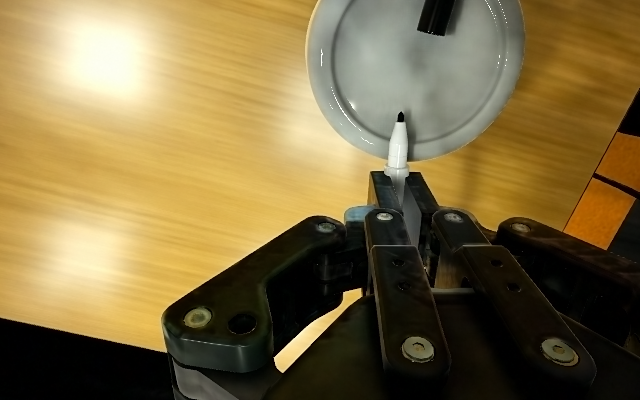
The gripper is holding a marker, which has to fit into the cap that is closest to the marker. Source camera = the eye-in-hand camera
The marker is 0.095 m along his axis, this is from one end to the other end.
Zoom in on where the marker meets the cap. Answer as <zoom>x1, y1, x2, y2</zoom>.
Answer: <zoom>270, 20, 470, 220</zoom>
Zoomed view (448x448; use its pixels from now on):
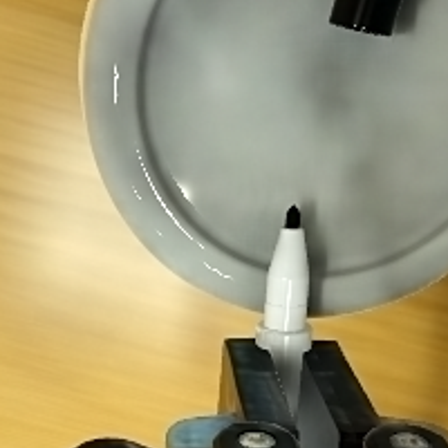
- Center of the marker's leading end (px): (294, 203)
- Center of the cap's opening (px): (359, 30)
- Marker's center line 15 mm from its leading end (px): (287, 291)
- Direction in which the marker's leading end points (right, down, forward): [0.01, -0.93, -0.37]
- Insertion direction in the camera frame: [0.21, -0.90, -0.37]
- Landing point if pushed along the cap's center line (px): (344, 27)
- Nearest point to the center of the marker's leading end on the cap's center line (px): (307, 207)

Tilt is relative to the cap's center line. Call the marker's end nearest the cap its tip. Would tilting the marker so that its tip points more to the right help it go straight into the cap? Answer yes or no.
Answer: yes

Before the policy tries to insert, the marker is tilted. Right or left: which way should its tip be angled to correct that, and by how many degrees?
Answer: Right, 11 degrees
